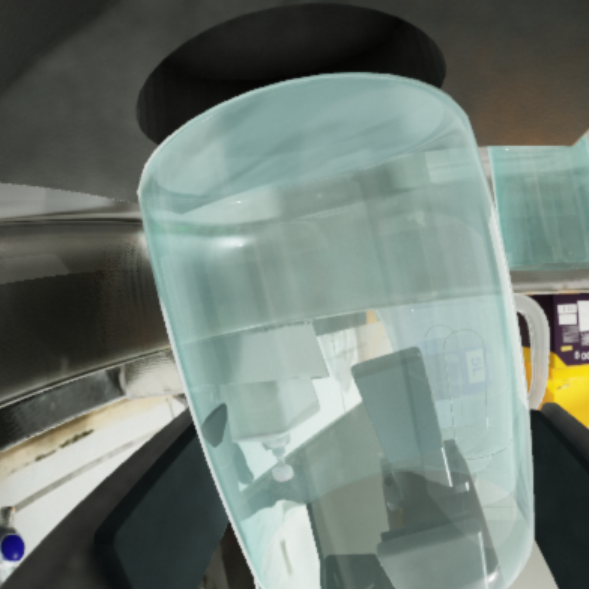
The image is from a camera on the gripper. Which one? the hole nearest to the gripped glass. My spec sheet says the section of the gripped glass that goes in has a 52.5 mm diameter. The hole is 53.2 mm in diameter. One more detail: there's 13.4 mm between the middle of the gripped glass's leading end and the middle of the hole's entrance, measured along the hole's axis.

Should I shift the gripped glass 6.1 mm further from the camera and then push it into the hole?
Not yet. Tilt the gripped glass's tail end 4° to the left and 4° nearer to the camera, pivoting on its leading end. Then make that move, and slide it straight in.
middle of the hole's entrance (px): (292, 98)
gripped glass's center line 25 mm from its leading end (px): (335, 290)
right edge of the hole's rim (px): (441, 86)
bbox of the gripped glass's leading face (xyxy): [138, 66, 460, 200]
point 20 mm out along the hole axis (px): (308, 192)
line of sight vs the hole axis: 59°
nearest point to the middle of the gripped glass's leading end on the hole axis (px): (303, 159)
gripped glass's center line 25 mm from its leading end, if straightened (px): (325, 291)
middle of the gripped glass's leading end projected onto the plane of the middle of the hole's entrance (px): (289, 81)
